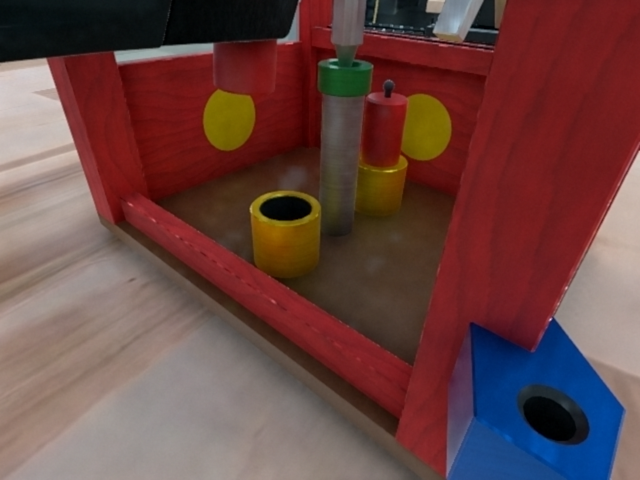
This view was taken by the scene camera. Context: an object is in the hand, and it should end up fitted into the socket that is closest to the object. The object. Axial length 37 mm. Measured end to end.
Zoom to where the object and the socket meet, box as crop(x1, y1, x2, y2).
crop(100, 0, 370, 270)
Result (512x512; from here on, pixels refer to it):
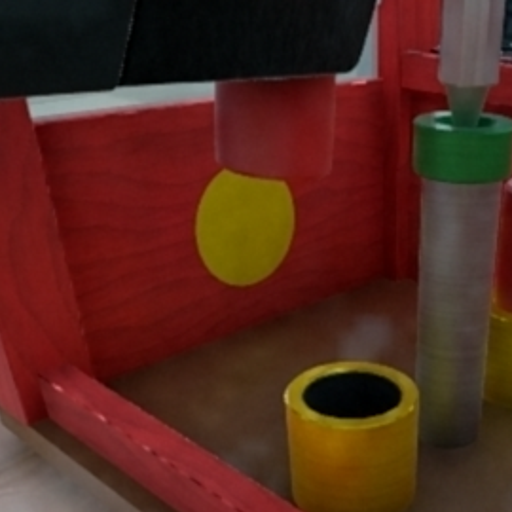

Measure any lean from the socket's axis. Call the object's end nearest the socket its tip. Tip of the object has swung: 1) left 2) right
1

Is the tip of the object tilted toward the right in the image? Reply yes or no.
no
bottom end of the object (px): (274, 169)
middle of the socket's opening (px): (352, 391)
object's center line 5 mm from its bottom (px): (275, 126)

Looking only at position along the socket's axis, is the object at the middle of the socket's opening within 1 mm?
no
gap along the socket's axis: 32.3 mm
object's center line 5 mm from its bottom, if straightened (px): (271, 126)
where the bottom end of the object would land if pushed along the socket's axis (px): (291, 396)
